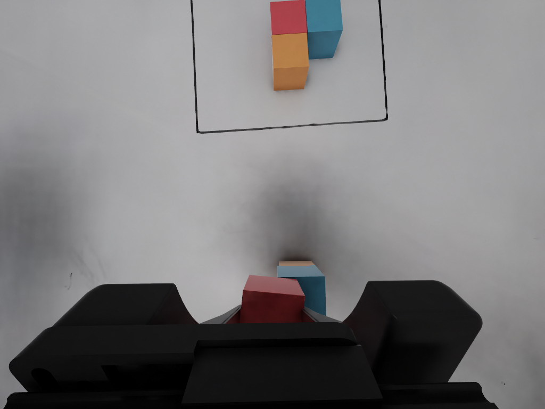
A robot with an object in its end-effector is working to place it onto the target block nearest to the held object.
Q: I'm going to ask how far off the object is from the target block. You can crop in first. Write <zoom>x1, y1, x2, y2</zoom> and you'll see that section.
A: <zoom>170, 200, 370, 400</zoom>
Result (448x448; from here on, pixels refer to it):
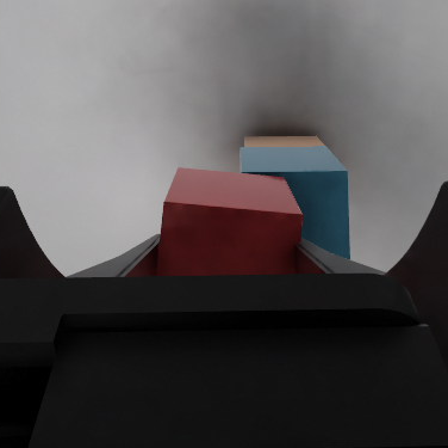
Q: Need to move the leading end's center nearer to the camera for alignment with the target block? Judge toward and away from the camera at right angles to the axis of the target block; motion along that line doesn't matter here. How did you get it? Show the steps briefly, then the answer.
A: Leading end at (225, 227), target block at (295, 226)
Gap along the axis ≈ 1.8 mm
Pushed straight on, it lands at (225, 225)
Its miss has a component of 9.9 px nearer to the camera
Scale that way ≈ 2.79 px/mm
Offset = 9.9 / 2.79 = 3.5 mm
Final answer: No
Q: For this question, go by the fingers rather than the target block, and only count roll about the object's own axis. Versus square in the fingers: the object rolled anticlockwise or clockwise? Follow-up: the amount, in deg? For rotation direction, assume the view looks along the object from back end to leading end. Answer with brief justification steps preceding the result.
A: Across its leading end, its midline runs from (171, 222) to (279, 232)
Square in the fingers, that would run from (171, 228) to (279, 227)
So it's rolled about 6° clockwise
Final answer: Clockwise, 6°
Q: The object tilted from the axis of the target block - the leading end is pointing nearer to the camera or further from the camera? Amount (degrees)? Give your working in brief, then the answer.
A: If it were straight, the object would be seen about 22° from end-on
It's seen about 20° from end-on
Its back end leans 22 - 20 = 2° nearer to the camera, so its leading end points further from the camera
Final answer: Further, 2°
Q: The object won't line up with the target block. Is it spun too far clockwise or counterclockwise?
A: It's spun 6° too far clockwise.
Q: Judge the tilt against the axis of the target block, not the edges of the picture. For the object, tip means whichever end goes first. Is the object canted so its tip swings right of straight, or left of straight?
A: Left
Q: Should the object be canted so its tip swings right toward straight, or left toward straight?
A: Right
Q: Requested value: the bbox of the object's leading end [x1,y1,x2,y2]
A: [166, 167, 284, 290]
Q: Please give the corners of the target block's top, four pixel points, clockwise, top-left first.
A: (240, 171), (348, 170), (351, 282), (242, 283)
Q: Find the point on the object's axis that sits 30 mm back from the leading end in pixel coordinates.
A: (226, 265)
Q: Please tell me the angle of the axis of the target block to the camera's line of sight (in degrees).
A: 23°
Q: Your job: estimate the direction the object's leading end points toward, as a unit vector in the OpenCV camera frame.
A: [-0.02, 0.10, 0.99]
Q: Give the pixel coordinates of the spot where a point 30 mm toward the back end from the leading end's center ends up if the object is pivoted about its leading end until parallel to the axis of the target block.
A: (223, 269)
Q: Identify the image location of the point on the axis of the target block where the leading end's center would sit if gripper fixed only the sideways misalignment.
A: (296, 228)
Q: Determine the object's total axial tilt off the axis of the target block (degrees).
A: 3°
